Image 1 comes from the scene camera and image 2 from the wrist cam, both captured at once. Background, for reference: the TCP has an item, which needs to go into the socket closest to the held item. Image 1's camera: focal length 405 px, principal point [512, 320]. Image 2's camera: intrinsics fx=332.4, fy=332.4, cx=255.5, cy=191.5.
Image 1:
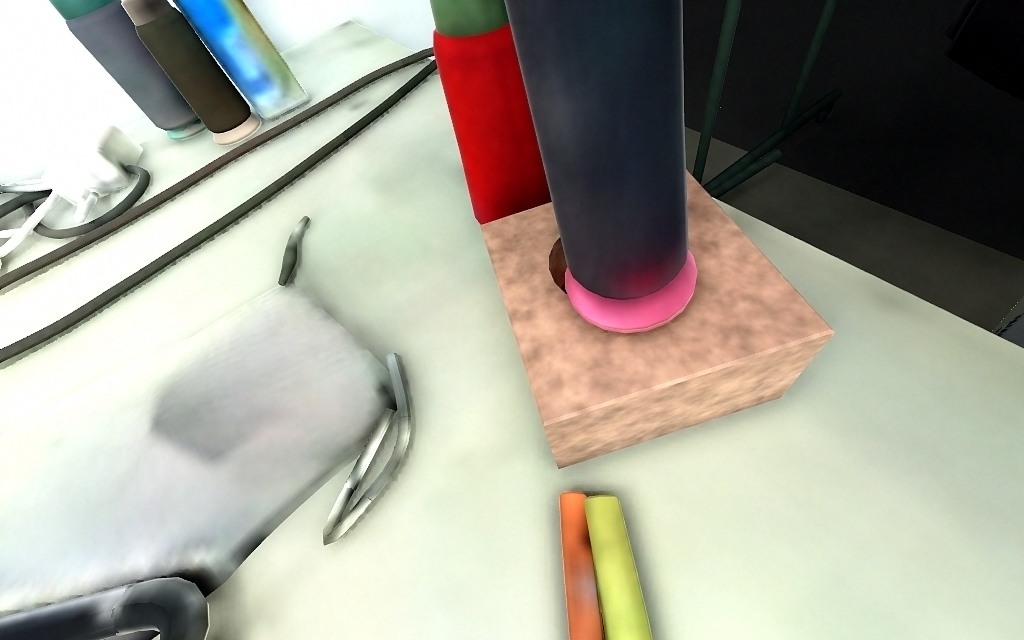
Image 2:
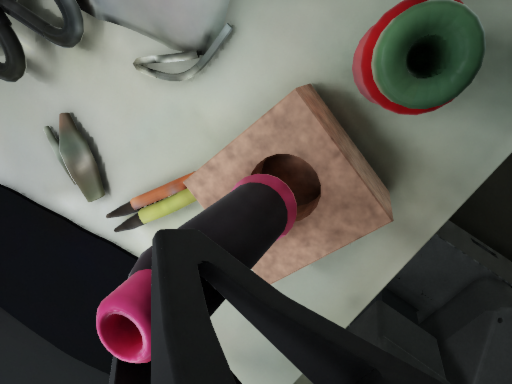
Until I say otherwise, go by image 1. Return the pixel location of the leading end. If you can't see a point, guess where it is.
[628, 280]
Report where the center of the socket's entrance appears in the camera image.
[606, 258]
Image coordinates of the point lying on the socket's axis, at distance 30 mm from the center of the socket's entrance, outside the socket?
[606, 187]
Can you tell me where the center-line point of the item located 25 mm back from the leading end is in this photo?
[622, 222]
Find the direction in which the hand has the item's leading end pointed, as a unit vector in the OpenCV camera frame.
[0.29, 0.56, 0.78]
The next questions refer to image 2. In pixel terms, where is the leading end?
[262, 207]
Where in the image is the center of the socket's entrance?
[283, 189]
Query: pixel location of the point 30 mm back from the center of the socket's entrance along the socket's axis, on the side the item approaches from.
[268, 210]
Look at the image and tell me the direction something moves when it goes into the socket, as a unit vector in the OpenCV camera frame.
[0.31, -0.34, 0.89]
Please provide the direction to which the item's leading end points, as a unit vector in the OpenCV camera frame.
[0.33, -0.24, 0.91]
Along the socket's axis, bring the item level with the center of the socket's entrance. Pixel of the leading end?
[264, 204]
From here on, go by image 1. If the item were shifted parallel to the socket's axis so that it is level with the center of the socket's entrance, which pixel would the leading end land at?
[627, 288]
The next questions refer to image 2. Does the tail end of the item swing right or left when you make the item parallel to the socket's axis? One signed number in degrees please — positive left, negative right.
-2
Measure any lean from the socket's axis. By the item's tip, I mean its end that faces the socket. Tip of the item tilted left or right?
Right
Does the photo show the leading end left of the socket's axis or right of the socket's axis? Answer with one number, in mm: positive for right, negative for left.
-10.8
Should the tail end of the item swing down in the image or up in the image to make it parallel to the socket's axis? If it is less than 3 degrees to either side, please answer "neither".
down
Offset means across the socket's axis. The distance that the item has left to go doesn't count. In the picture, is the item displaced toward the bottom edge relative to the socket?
Yes
